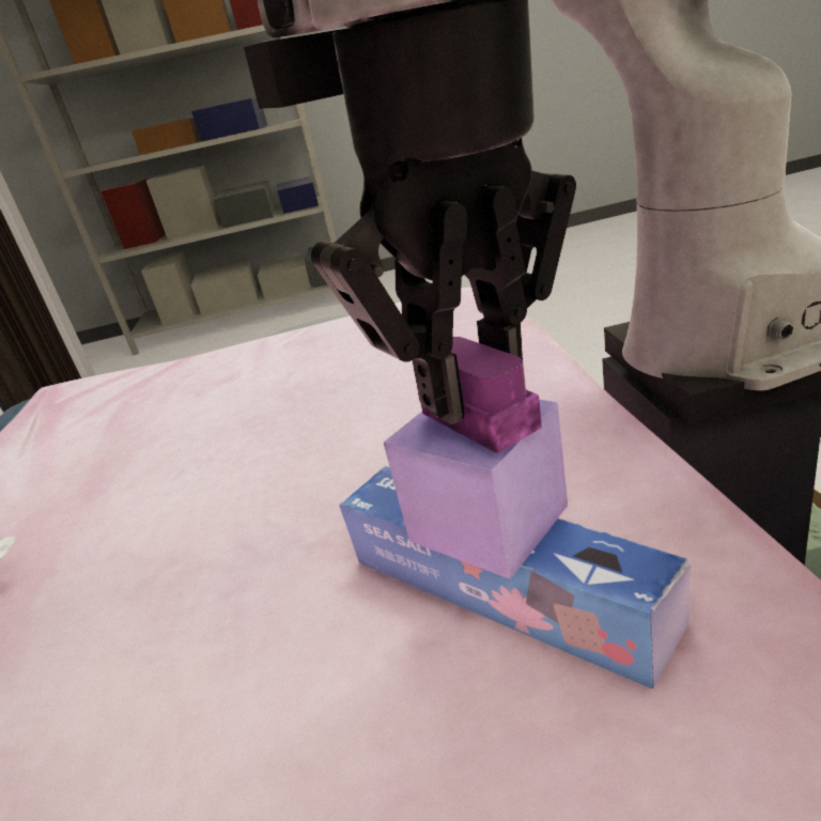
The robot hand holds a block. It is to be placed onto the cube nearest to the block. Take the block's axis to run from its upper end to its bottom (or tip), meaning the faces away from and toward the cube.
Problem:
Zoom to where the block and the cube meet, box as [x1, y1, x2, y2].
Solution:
[300, 210, 630, 540]
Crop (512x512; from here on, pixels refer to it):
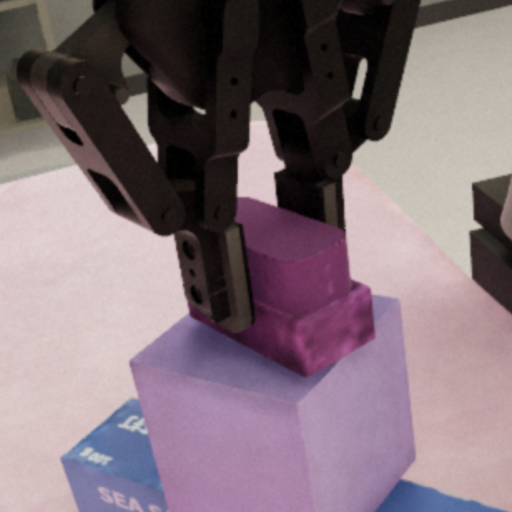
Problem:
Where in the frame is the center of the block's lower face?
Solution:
(278, 325)
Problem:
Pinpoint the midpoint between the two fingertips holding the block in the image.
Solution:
(269, 281)
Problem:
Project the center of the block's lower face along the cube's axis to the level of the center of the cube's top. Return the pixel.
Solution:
(279, 333)
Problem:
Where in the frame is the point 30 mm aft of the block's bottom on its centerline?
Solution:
(266, 247)
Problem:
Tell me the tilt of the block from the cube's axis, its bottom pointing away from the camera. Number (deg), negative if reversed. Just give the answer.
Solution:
1
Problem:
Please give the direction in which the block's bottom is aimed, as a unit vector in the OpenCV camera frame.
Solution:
[0.18, 0.86, 0.48]
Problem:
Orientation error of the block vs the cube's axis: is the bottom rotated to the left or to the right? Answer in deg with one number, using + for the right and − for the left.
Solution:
-1
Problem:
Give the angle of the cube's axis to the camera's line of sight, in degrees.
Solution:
61 degrees
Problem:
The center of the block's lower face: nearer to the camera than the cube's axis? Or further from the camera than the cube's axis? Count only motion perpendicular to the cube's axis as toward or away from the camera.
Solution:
nearer
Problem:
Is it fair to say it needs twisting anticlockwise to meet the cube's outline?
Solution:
Yes
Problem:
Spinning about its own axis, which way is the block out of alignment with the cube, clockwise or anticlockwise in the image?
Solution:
It's out clockwise.
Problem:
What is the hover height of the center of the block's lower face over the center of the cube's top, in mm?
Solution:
3 mm
